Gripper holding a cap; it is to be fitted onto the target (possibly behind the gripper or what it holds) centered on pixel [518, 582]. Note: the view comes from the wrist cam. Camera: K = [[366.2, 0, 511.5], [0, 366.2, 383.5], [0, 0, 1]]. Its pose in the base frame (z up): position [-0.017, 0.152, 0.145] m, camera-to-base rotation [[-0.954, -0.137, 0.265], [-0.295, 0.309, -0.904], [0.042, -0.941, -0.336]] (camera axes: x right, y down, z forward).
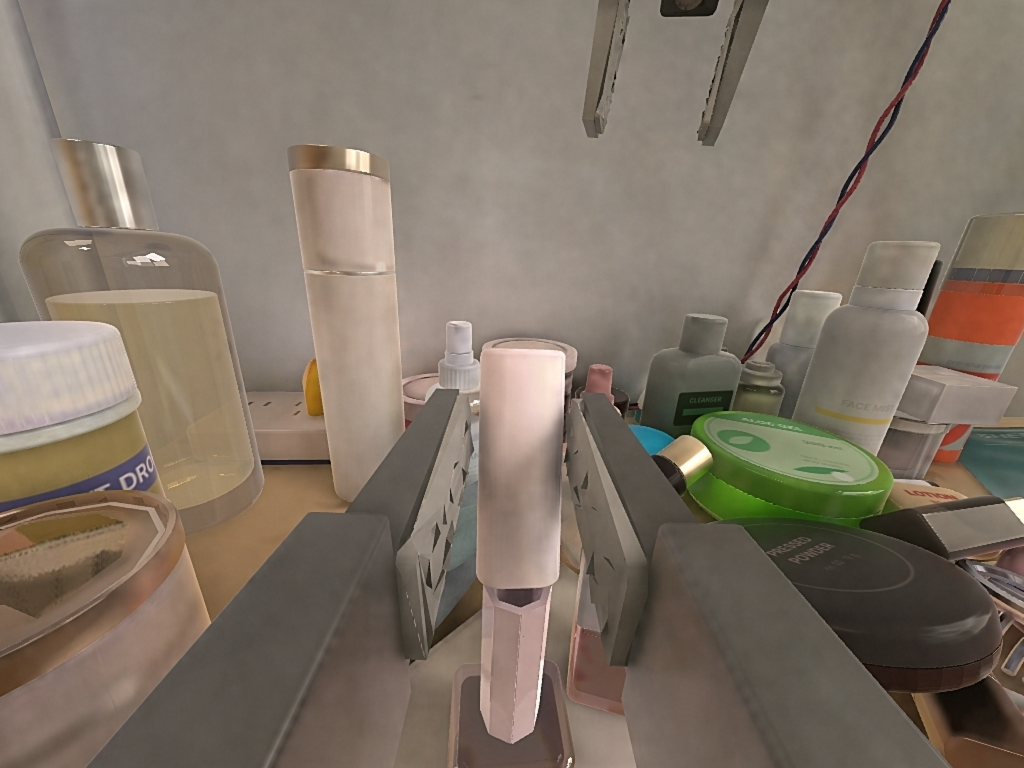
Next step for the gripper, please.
Tilt the cap's upper end 2 degrees right and 17 degrees towards the camera, pivoting on its lower end. Shift the cap 1 mm right. Then guide it straight on.
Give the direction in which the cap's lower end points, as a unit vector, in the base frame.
[-0.10, 0.28, -0.95]
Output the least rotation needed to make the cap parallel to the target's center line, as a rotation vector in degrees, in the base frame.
[-16, -6, 0]
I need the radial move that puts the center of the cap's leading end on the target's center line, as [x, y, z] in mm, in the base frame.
[-0.6, 0.1, 0.0]
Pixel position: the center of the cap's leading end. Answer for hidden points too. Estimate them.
(516,566)
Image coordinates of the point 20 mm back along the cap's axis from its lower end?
(518,468)
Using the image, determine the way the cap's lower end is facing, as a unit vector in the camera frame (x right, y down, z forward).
[-0.02, 1.00, 0.04]
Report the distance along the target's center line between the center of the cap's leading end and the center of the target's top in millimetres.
4 mm
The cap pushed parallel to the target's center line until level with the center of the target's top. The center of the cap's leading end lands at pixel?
(515,581)
